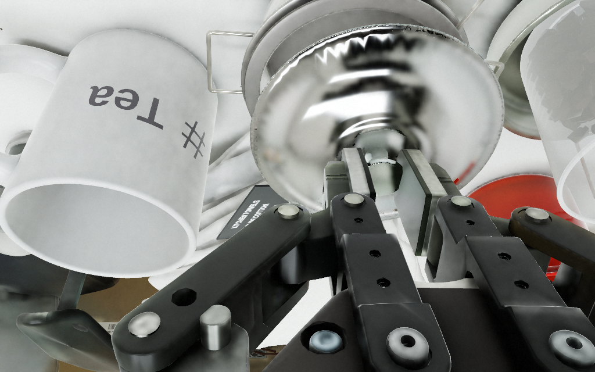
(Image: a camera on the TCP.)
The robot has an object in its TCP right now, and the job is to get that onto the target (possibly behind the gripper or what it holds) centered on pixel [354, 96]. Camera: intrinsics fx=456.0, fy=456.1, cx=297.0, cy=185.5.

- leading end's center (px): [373, 141]
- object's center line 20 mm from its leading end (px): [380, 177]
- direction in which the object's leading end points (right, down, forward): [0.00, -0.72, 0.70]
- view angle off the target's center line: 42°
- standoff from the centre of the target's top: 33.2 mm
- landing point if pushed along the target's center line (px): [366, 84]
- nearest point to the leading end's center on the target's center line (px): [361, 152]

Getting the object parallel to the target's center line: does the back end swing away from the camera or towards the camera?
away

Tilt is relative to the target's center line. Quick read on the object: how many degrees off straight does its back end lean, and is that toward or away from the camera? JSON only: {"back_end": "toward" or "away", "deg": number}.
{"back_end": "toward", "deg": 7}

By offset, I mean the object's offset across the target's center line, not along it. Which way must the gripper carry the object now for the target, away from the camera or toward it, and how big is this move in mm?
Away from the camera, 5.3 mm.

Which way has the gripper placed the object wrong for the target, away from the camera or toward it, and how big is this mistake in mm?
Toward the camera, 5.3 mm.

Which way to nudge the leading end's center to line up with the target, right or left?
left

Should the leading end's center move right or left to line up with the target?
left
